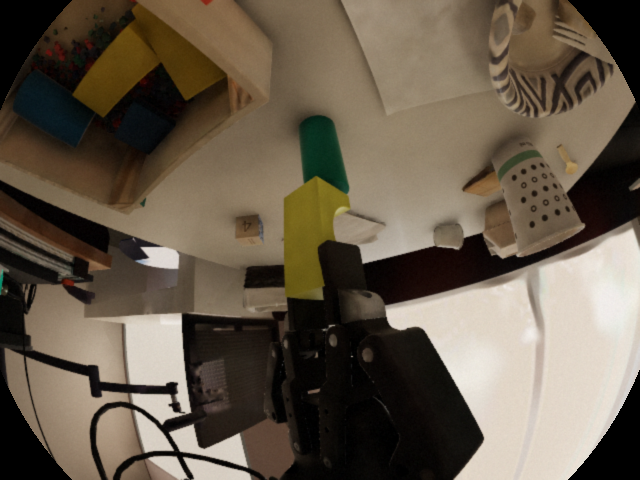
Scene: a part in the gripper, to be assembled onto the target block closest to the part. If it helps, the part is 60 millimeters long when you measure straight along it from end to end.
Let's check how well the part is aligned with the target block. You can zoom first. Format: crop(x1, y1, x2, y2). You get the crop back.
crop(220, 130, 380, 290)
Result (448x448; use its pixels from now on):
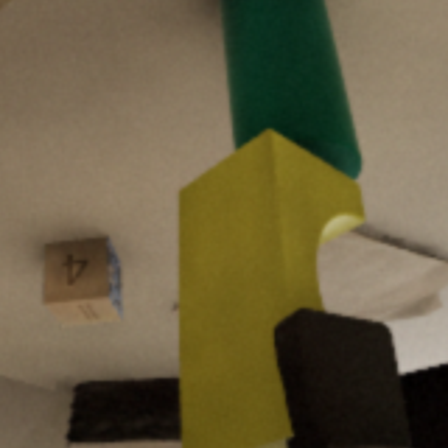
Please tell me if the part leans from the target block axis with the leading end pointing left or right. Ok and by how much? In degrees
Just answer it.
Right, 2°
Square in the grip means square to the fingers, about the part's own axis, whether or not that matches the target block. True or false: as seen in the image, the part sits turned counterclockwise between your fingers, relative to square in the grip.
False
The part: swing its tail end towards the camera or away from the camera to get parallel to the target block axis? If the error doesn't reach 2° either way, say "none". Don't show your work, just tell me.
Away
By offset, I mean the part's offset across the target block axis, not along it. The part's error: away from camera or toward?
Toward the camera.
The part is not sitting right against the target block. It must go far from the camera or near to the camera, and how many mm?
Far from the camera, by 2.6 mm.
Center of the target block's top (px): [300, 175]
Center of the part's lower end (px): [269, 186]
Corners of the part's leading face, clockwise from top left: [176, 192], [270, 127], [360, 183], [268, 234]
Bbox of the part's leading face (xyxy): [176, 127, 360, 234]
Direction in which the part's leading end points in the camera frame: [-0.08, -0.91, 0.42]
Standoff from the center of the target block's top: 3.4 mm
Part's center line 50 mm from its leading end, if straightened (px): [299, 410]
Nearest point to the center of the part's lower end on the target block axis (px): [302, 188]
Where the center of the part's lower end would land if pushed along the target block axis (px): [267, 173]
